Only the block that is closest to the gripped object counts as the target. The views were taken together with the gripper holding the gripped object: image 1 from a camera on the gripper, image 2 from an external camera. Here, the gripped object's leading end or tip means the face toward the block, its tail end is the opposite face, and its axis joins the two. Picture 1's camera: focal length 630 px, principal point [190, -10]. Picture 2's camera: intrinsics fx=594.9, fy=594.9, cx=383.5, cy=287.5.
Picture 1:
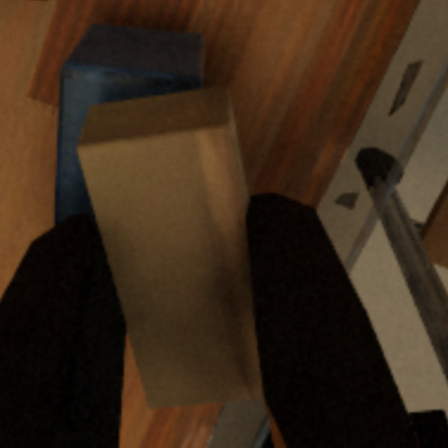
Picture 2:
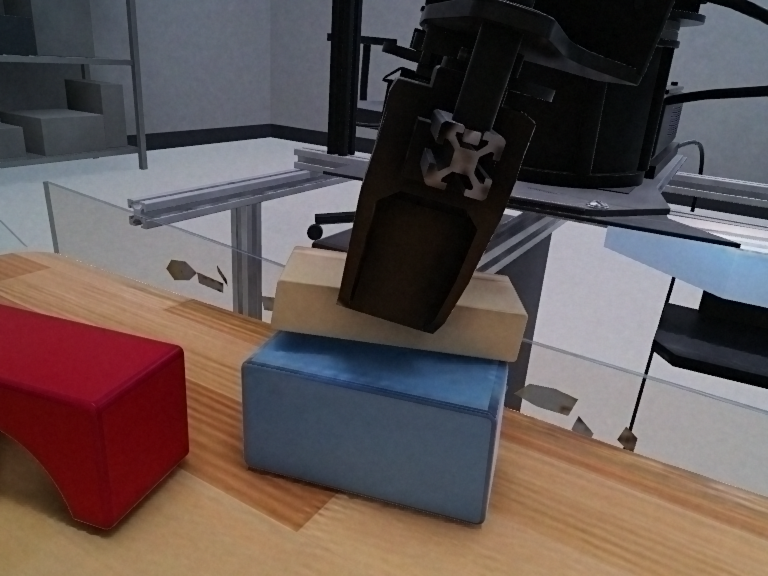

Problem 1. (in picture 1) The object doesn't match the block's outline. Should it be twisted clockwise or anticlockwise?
clockwise

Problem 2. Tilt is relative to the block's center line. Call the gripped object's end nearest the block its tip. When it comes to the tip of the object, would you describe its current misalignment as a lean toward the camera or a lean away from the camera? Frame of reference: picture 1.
Toward

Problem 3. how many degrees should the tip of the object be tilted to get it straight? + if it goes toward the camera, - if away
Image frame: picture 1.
-4°
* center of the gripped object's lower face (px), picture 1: [188, 229]
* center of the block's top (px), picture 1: [120, 212]
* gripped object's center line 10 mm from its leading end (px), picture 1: [186, 267]
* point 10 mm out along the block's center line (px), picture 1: [112, 244]
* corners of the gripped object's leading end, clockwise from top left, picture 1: [89, 103], [227, 83], [275, 339], [155, 352]
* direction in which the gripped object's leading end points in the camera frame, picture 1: [0.04, -0.32, 0.95]
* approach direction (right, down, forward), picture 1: [0.04, -0.25, 0.97]
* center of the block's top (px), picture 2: [379, 359]
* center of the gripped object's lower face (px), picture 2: [393, 323]
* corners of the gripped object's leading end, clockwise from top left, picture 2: [287, 289], [498, 318], [516, 363], [269, 329]
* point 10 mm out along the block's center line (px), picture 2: [382, 321]
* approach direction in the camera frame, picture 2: [-0.07, 0.93, 0.36]
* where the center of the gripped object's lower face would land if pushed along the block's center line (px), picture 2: [392, 335]
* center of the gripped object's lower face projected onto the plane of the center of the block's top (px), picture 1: [189, 218]

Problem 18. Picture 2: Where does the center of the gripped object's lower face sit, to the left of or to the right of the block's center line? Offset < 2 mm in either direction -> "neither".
right
